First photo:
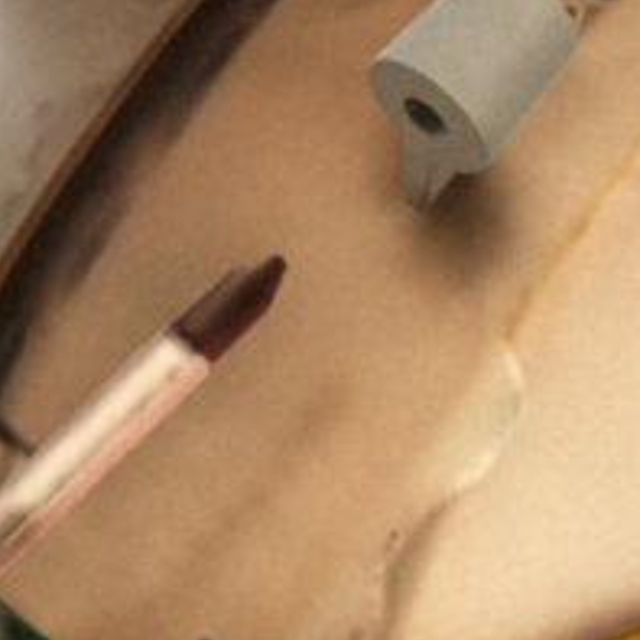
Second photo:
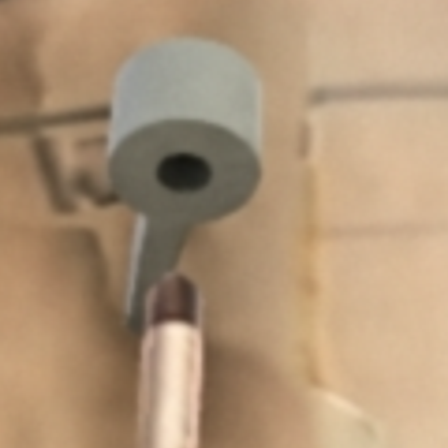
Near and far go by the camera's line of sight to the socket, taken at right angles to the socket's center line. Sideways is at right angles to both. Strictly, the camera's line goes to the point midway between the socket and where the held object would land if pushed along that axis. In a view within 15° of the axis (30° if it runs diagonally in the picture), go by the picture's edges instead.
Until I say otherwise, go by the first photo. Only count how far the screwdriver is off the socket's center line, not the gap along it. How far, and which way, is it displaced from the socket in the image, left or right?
1.3 mm left
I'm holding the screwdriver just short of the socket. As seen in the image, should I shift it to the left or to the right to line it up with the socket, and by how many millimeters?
To the right, 1.3 mm
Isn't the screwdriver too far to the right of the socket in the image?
No
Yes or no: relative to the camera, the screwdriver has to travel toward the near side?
No
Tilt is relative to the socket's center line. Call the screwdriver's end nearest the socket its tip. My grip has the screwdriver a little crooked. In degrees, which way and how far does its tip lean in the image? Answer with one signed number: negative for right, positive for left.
-4°
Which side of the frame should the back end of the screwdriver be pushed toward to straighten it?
Right
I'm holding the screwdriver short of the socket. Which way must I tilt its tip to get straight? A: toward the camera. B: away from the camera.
A
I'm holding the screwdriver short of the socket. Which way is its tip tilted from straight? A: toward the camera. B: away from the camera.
B
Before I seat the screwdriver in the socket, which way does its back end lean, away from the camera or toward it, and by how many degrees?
Toward the camera, by 9 degrees.
